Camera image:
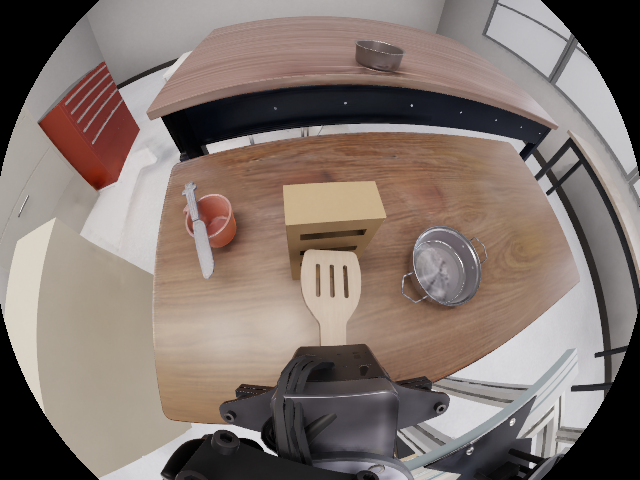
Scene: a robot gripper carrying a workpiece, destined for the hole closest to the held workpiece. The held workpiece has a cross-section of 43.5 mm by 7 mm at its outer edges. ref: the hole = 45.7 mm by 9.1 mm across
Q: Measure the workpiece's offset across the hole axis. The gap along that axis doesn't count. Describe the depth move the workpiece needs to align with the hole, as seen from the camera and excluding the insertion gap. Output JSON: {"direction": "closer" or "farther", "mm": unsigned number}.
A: {"direction": "farther", "mm": 7}
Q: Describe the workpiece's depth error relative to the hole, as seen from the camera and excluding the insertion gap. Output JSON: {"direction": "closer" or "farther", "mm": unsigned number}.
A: {"direction": "closer", "mm": 7}
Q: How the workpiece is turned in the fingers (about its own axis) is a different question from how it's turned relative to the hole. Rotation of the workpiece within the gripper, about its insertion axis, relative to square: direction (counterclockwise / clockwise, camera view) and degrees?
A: clockwise, 10.1°
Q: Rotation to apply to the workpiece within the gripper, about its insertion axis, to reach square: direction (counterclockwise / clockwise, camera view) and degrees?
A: counterclockwise, 10.1°
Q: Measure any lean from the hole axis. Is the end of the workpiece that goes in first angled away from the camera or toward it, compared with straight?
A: away
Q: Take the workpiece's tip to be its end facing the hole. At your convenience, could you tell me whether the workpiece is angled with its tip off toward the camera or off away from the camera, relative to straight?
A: Away
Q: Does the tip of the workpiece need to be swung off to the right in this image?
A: No.
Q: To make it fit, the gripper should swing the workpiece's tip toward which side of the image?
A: Left
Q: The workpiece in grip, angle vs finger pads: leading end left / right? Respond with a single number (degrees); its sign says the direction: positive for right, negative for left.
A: 1.1
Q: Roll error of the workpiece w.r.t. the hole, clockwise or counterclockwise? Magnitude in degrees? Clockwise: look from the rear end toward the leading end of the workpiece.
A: Clockwise, 2.5 deg
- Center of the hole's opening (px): (328, 250)
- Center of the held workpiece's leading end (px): (329, 251)
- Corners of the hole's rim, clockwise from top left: (300, 251), (357, 245), (355, 249), (300, 255)
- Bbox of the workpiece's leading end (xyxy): [305, 248, 354, 254]
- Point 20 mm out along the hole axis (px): (332, 274)
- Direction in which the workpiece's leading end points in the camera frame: [-0.01, -0.89, 0.46]
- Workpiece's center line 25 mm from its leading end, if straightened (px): (335, 283)
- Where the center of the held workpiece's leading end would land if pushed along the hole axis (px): (329, 247)
